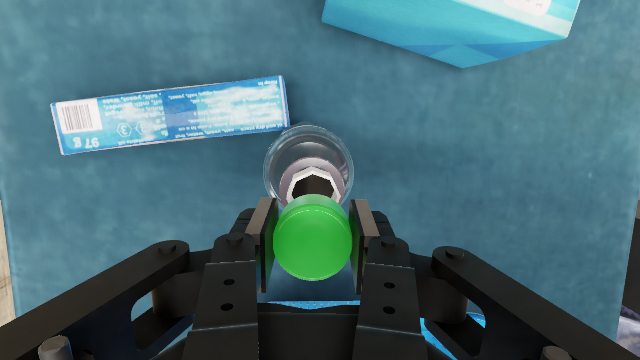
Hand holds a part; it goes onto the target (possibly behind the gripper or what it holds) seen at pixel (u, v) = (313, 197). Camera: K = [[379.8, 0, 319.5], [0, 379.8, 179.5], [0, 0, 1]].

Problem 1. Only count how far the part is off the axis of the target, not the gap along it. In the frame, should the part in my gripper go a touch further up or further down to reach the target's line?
up
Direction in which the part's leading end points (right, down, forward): [0.01, -0.18, 0.98]
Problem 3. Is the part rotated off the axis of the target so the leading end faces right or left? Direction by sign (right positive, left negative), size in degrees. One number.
4
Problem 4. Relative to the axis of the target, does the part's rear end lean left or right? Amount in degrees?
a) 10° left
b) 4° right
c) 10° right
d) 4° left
d
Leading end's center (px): [313, 229]
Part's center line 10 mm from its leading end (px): [312, 236]
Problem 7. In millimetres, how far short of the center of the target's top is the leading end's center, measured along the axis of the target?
Hard to tell when looking along the axis: roughly 10 to 29 mm. A look from the side would help.
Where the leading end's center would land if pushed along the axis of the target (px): [311, 218]
